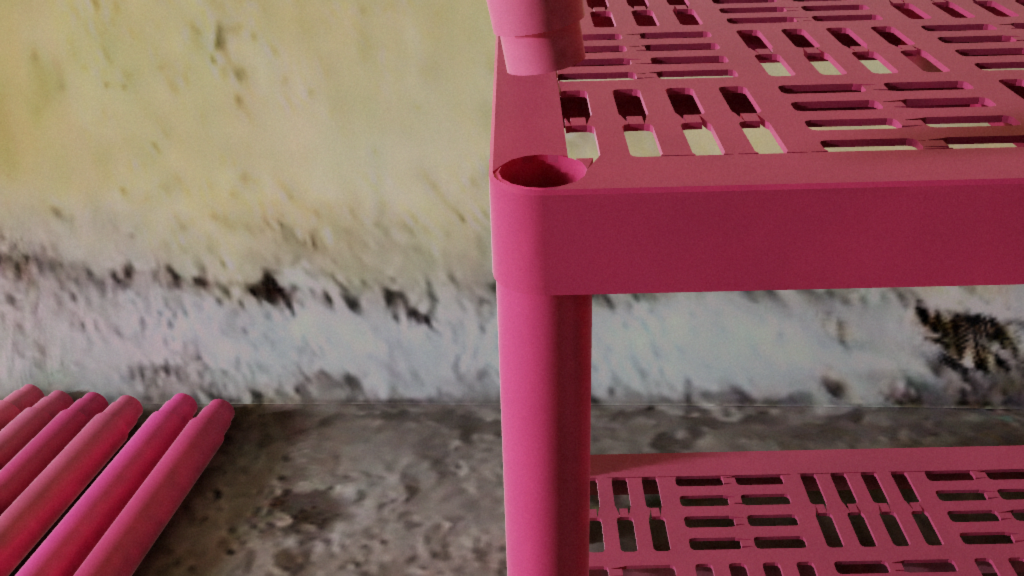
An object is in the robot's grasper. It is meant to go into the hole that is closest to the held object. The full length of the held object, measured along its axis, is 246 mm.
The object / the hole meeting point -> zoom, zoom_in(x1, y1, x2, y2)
zoom_in(420, 0, 700, 280)
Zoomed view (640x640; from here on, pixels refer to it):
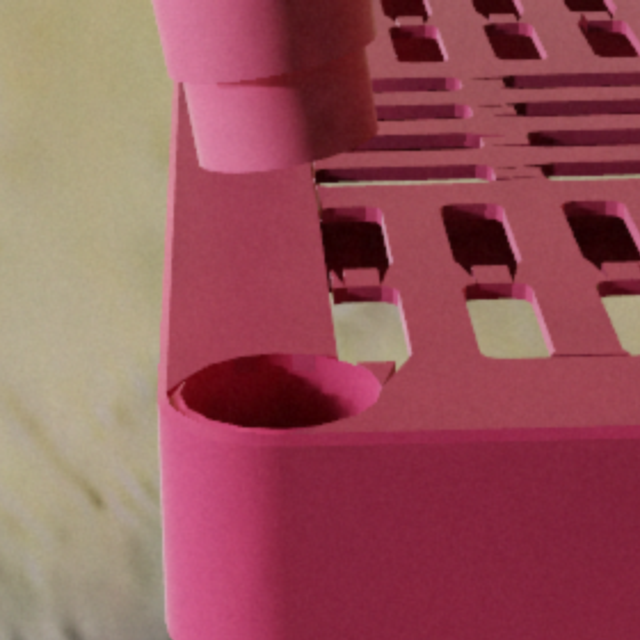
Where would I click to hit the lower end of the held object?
(288, 144)
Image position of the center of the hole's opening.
(280, 391)
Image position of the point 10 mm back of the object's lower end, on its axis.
(269, 43)
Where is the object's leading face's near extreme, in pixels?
(288, 167)
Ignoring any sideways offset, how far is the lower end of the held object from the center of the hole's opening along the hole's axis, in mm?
28.5 mm
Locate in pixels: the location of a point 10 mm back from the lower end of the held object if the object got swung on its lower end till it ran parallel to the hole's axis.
(287, 42)
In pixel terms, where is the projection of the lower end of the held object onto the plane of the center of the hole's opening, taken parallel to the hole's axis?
(291, 414)
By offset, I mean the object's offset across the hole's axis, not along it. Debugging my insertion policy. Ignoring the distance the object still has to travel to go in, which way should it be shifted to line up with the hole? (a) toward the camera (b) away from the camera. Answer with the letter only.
b
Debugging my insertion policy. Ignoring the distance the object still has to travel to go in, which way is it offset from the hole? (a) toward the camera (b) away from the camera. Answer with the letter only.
a
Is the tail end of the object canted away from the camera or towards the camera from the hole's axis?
away
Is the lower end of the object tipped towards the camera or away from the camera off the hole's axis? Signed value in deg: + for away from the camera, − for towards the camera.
-2.4
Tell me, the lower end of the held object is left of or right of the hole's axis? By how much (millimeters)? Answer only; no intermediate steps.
right, 1.1 mm
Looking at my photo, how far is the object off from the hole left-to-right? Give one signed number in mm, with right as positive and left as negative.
+1.1 mm
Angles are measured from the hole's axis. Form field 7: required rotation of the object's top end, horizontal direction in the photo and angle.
Right, 9.5°
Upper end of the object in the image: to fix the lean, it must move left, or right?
right
